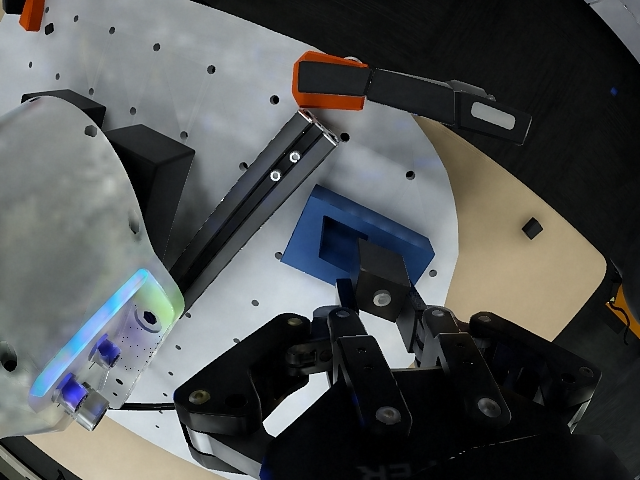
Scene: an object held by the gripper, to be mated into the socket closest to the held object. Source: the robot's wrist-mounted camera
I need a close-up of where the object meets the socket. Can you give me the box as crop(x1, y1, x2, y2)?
crop(270, 170, 460, 360)
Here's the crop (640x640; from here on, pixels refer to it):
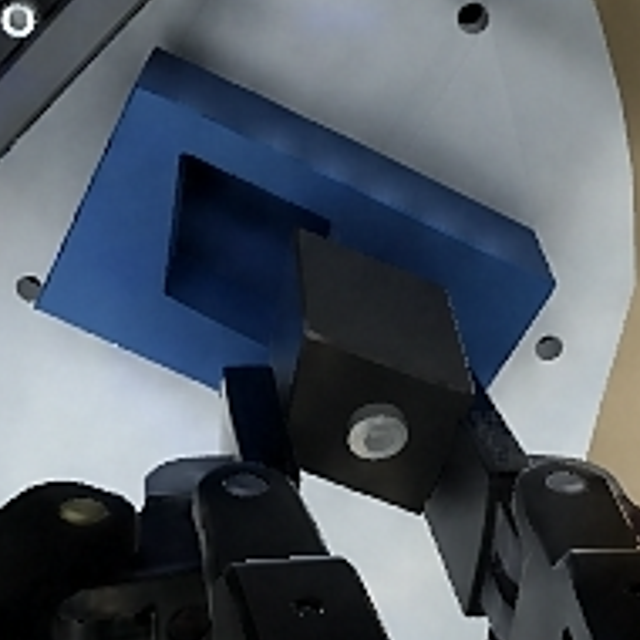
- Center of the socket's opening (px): (246,263)
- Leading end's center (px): (351,320)
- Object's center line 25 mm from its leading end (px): (369,434)
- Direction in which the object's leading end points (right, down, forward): [0.03, -0.56, 0.83]
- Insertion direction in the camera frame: [0.12, -0.41, 0.91]
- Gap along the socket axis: 4.3 mm
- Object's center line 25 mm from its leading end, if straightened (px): (355,409)
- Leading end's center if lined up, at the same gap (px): (244,275)
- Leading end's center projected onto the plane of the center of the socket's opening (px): (350,307)
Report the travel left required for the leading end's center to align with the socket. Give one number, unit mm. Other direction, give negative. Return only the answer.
16.5
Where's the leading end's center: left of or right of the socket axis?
Right
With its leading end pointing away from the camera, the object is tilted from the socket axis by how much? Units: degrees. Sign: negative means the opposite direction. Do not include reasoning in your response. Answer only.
-10
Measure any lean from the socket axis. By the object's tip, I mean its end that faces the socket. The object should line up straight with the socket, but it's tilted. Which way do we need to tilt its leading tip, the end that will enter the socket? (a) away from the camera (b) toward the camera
a
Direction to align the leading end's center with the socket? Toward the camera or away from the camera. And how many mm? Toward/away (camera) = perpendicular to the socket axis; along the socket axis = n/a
Toward, 7.0 mm
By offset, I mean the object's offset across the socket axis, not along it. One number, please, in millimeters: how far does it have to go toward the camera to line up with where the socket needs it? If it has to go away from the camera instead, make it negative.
+7.0 mm
